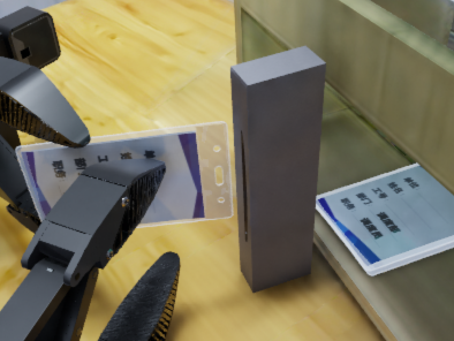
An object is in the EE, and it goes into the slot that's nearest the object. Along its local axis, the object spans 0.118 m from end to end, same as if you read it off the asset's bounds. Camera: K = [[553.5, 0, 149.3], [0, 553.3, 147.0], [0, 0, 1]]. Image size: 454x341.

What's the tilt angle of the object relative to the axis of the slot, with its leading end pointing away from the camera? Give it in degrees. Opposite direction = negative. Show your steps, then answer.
If it were straight, the object would be seen about 75° from end-on
It's seen about 86° from end-on
Its rear end leans 86 - 75 = 11° away from the camera, so its leading end points towards the camera
Final answer: -11
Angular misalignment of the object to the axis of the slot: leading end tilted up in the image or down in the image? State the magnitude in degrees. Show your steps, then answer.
Leading end at (231, 173)
50 mm back along its center line: (145, 183)
If it were straight, that would be at (148, 198)
The difference has a component of 16.4 px up in the image
At about 1.75 px/mm, that's 16.4 / 1.75 = 9.4 mm
Its rear end leans asin(9.4 / 50) = 11° that way, so its leading end points down in the image
Final answer: down, 11°
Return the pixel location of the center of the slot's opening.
(245, 192)
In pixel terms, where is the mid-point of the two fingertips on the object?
(111, 200)
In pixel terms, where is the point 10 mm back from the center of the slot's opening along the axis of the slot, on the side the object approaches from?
(229, 197)
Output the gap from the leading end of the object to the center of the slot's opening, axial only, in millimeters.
8.8 mm
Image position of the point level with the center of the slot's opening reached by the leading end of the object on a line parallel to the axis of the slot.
(245, 169)
